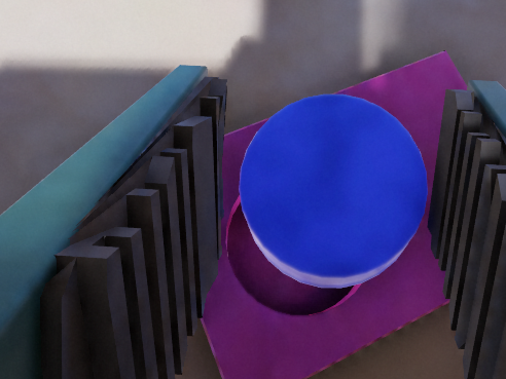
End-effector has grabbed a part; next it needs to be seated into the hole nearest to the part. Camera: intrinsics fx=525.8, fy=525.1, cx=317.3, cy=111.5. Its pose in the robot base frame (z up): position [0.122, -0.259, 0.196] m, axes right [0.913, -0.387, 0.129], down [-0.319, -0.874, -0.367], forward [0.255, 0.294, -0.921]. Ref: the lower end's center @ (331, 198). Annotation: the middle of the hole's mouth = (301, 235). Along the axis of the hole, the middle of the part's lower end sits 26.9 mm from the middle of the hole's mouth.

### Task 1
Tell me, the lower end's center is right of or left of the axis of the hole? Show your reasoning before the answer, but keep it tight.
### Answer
Lower end at (331, 198), hole at (301, 235)
Gap along the axis ≈ 26.9 mm
Pushed straight in, it lands at (312, 225)
Its miss has a component of 10.4 px right
Scale that way ≈ 4.59 px/mm
Offset = 10.4 / 4.59 = 2.3 mm
So: right

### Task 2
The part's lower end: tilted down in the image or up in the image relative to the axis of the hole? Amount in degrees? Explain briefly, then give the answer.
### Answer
Lower end at (331, 198)
10 mm back along its center line: (333, 183)
If it were straight, that would be at (341, 184)
The difference has a component of 1.2 px up in the image
At about 6.39 px/mm, that's 1.2 / 6.39 = 0.2 mm
Its back end leans asin(0.2 / 10) = 1° that way, so its lower end points down in the image
So: down, 1 degree

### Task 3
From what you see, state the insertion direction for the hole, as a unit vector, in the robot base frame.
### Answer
[0.00, 0.00, -1.00]

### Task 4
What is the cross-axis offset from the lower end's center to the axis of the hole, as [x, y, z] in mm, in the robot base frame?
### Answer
[-2.9, -1.1, 0.0]

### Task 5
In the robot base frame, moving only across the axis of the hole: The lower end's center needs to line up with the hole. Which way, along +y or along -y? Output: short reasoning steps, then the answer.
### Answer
Move right ≈ -2.3 mm, along [0.92, -0.39, 0.00]
Move down in the image ≈ 2.2 mm, along [-0.39, -0.92, 0.00]
y: -2.3 × -0.39 + 2.2 × -0.92 = -1.1 mm
So: -y

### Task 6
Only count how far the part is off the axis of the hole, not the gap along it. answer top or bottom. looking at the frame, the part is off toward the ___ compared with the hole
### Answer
top

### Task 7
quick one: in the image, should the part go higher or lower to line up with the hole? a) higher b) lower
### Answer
b

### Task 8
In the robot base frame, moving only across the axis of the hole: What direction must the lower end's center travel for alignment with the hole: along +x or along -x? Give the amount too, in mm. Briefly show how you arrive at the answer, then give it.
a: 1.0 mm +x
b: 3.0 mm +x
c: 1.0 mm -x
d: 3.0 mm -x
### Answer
Move right ≈ -2.3 mm, along [0.92, -0.39, 0.00]
Move down in the image ≈ 2.2 mm, along [-0.39, -0.92, 0.00]
x: -2.3 × 0.92 + 2.2 × -0.39 = -3.0 mm
So: d

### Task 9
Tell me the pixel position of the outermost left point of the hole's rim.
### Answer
(225, 233)

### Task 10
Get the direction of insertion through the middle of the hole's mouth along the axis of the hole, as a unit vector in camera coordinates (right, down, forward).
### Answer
[-0.13, 0.37, 0.92]

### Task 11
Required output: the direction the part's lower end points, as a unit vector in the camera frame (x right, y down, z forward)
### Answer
[0.00, 0.39, 0.92]

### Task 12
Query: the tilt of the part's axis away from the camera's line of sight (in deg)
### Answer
14 degrees
